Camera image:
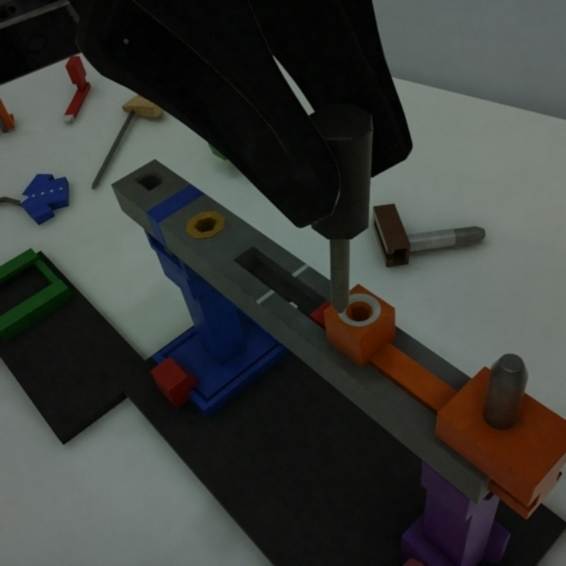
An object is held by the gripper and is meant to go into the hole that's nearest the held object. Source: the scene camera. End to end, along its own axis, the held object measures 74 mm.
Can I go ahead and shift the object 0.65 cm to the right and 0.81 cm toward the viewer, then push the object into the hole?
No. That move goes the wrong way. Tilt the object's top 4° to the left, pivoting on its leading end. Shift the object 0.65 cm to the right and 0.81 cm away from the viewer. Then guide it straight in.
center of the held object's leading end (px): (340, 311)
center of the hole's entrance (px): (359, 309)
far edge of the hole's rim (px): (357, 298)
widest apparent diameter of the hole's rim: 29 px
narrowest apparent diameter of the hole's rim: 22 px
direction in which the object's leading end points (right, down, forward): [0.07, 0.67, 0.74]
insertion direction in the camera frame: [0.13, 0.68, 0.72]

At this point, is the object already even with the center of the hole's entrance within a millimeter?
no
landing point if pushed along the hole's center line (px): (341, 329)
